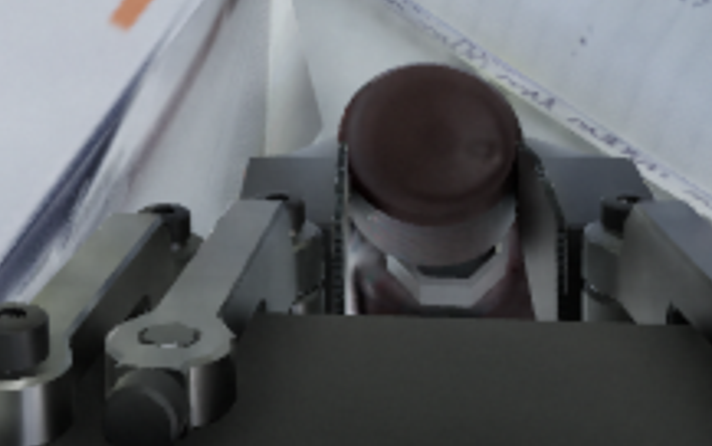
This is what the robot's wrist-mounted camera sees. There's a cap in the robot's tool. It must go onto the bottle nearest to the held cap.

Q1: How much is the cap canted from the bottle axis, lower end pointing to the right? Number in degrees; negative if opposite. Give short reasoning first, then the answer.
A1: Lower end at [430, 185]
10 mm back along its center line: [431, 153]
If it were straight, that would be at [430, 161]
The difference has a component of 0.8 px to the right
At about 6.77 px/mm, that's 0.8 / 6.77 = 0.1 mm
Its rear end leans asin(0.1 / 10) = 1° that way, so its lower end points to the left
Final answer: -1
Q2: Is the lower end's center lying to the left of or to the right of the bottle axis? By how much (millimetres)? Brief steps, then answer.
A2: Lower end at [430, 185], bottle at [447, 226]
Gap along the axis ≈ 32.9 mm
Pushed straight on, it lands at [431, 252]
Its miss has a component of 15.8 px to the left
Scale that way ≈ 5.82 px/mm
Offset = 15.8 / 5.82 = 2.7 mm
Final answer: 2.7 mm left
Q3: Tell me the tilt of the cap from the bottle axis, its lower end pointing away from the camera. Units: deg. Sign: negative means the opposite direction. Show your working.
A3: Lower end at [430, 185]
10 mm back along its center line: [431, 153]
If it were straight, that would be at [430, 161]
The difference has a component of 7.7 px further from the camera
At about 6.33 px/mm, that's 7.7 / 6.33 = 1.2 mm
Its rear end leans asin(1.2 / 10) = 7° that way, so its lower end points nearer to the camera
Final answer: -7
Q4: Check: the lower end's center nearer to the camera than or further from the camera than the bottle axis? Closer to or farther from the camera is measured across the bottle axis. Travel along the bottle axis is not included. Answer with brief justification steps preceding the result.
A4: Lower end at [430, 185], bottle at [447, 226]
Gap along the axis ≈ 32.9 mm
Pushed straight on, it lands at [431, 252]
Its miss has a component of 27.3 px nearer to the camera
Scale that way ≈ 5.61 px/mm
Offset = 27.3 / 5.61 = 4.9 mm
Final answer: nearer
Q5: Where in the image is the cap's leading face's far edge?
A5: [431, 107]
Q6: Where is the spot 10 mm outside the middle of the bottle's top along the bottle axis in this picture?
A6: [447, 206]
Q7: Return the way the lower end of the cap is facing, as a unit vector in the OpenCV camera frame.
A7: [0.10, 0.63, 0.77]
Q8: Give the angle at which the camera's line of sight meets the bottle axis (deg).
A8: 19
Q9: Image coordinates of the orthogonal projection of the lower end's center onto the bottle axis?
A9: [448, 155]
